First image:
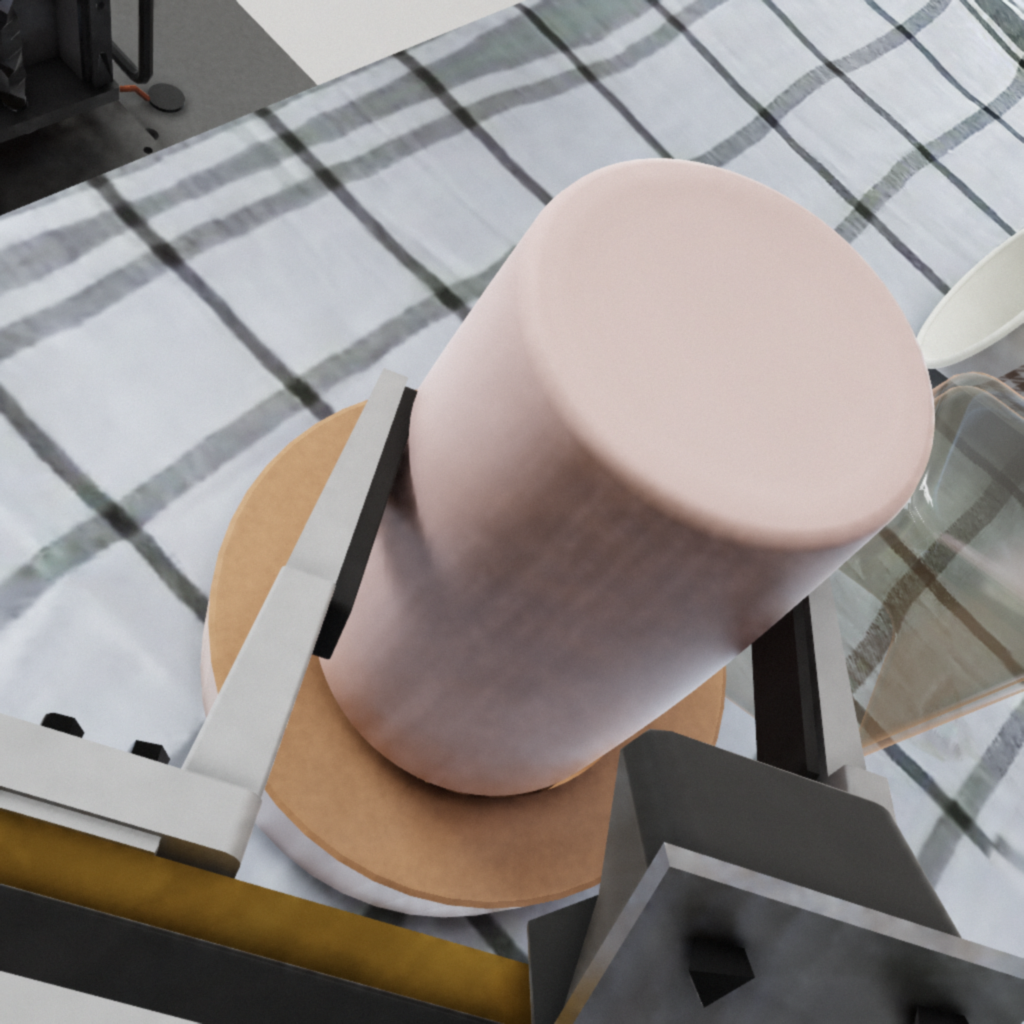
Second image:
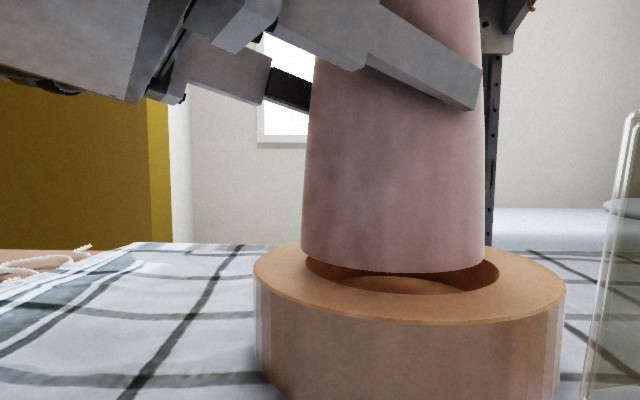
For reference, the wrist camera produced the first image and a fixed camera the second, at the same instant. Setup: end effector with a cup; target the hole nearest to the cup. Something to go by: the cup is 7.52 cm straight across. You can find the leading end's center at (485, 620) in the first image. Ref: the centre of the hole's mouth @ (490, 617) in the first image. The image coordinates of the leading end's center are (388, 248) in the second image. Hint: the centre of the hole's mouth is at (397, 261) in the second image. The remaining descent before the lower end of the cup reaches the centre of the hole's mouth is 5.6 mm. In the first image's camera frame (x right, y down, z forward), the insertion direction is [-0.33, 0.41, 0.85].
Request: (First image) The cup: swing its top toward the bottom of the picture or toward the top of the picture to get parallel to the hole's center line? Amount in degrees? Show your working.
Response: Leading end at (485, 620)
50 mm back along its center line: (570, 525)
If it were straight, that would be at (571, 530)
The difference has a component of 4.8 px toward the top of the picture
At about 5.17 px/mm, that's 4.8 / 5.17 = 0.9 mm
Its top leans asin(0.9 / 50) = 1° that way, so its leading end points toward the bottom of the picture
Answer: Down, 1 deg
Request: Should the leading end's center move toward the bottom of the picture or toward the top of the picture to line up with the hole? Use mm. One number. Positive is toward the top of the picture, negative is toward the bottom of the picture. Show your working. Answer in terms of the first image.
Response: Leading end at (485, 620), hole at (490, 617)
Gap along the axis ≈ 5.6 mm
Pushed straight in, it lands at (477, 628)
Its miss has a component of 12.3 px toward the bottom of the picture
Scale that way ≈ 4.2 px/mm
Offset = 12.3 / 4.2 = 2.9 mm
Answer: 2.9
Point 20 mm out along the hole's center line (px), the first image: (519, 587)
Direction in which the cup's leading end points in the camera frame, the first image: [-0.32, 0.43, 0.84]
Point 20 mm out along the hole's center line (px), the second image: (399, 215)
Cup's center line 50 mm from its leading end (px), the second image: (392, 129)
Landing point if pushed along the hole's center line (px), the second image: (388, 261)
